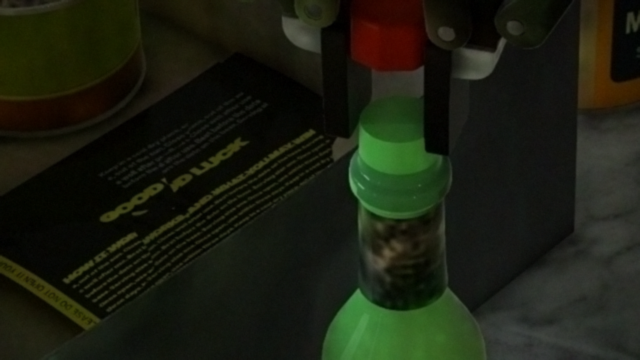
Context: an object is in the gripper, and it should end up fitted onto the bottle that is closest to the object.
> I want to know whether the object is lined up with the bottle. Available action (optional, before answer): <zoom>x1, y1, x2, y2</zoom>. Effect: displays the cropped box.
<zoom>310, 0, 500, 190</zoom>
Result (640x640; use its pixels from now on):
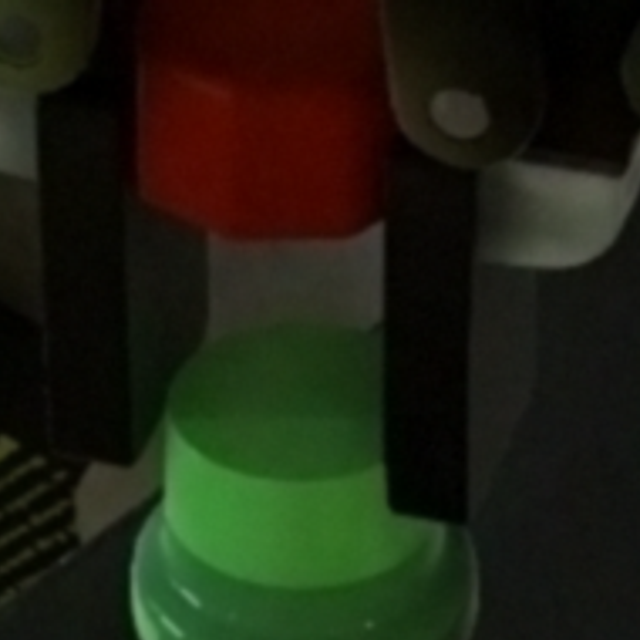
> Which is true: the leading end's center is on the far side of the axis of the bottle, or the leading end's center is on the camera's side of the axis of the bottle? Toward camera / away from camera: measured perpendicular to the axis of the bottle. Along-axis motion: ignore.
far side
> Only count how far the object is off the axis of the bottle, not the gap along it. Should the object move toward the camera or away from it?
toward
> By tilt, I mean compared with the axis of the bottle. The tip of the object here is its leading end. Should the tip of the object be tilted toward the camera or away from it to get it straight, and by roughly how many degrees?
Away from the camera, 5°
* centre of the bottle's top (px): x=300, y=399
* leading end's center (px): x=279, y=166
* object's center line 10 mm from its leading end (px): x=281, y=57
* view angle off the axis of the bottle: 53°
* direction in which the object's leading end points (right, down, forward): [0.00, 0.83, 0.55]
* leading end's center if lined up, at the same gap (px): x=296, y=184
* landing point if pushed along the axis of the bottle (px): x=283, y=380
